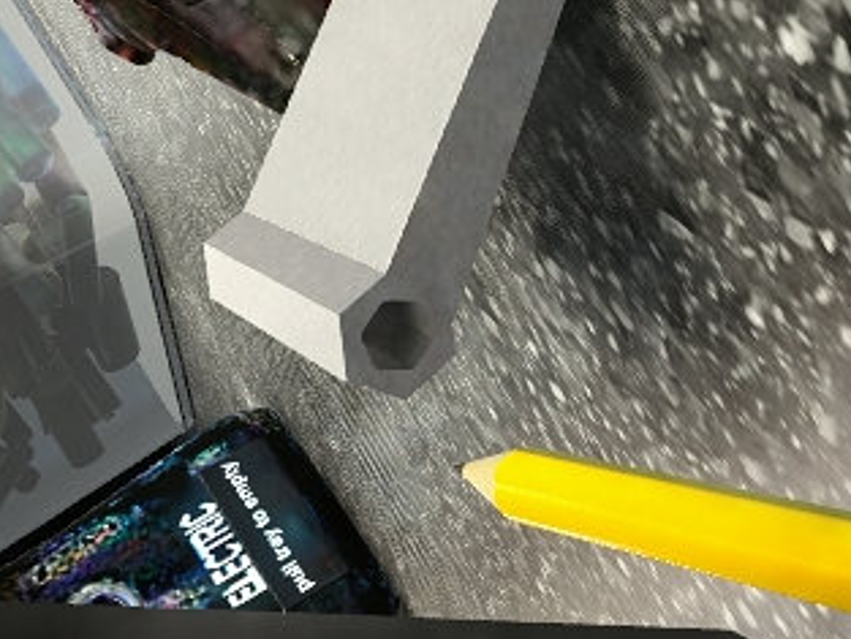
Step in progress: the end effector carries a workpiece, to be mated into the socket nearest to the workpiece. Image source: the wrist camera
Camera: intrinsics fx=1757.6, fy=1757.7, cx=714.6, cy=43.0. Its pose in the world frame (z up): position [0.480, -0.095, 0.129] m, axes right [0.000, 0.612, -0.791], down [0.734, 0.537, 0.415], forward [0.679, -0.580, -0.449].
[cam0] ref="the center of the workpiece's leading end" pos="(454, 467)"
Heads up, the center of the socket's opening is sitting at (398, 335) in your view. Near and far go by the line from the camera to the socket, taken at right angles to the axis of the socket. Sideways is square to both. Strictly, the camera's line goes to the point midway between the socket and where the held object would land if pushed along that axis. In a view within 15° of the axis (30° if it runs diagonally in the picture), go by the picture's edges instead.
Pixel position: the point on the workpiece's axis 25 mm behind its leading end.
(589, 498)

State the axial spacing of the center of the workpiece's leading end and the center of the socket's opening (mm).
25.0

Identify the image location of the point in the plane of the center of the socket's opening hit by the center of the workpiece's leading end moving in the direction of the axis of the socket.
(371, 413)

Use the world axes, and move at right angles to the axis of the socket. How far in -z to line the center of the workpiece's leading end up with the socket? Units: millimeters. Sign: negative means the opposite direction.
6.5

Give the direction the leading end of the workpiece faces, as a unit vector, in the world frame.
[0.59, -0.79, 0.16]

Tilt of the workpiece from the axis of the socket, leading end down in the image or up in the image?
down

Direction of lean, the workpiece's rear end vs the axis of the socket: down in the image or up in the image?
up

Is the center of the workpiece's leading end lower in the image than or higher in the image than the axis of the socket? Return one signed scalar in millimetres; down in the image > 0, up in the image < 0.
9.0

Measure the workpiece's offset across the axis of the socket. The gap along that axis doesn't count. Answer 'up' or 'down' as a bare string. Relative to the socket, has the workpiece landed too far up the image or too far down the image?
down

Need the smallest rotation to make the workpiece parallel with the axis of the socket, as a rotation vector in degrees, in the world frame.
[8, 5, -3]

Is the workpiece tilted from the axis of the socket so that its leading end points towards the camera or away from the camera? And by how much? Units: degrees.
2° towards
